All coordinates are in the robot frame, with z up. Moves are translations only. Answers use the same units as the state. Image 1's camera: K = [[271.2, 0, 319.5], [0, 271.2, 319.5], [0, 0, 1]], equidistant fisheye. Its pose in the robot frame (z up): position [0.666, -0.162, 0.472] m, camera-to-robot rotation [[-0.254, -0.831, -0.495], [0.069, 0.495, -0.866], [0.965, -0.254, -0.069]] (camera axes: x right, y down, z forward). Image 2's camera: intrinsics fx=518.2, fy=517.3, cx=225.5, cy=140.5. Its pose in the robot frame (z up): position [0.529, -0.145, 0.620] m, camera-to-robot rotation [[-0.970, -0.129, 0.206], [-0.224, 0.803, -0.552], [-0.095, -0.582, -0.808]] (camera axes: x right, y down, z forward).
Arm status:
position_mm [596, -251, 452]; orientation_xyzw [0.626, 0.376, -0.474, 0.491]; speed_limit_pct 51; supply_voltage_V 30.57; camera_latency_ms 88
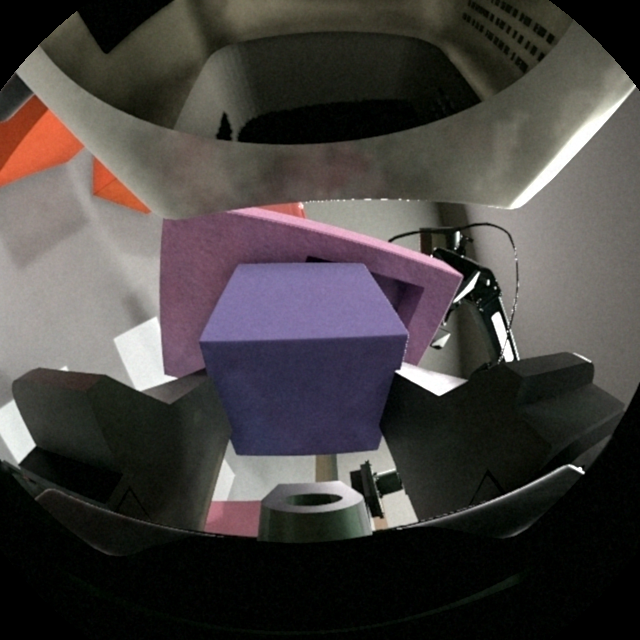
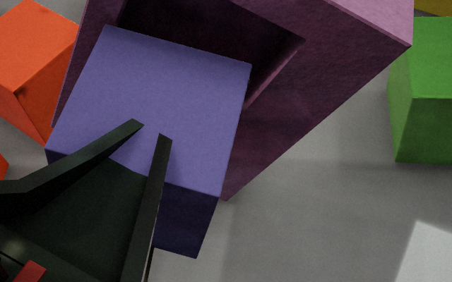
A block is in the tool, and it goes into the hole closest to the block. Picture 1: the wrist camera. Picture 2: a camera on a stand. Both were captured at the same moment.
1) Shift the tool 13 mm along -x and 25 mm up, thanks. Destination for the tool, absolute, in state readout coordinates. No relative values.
[583, -251, 477]
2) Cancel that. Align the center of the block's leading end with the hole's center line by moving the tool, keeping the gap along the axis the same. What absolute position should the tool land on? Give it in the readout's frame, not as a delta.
[583, -251, 475]
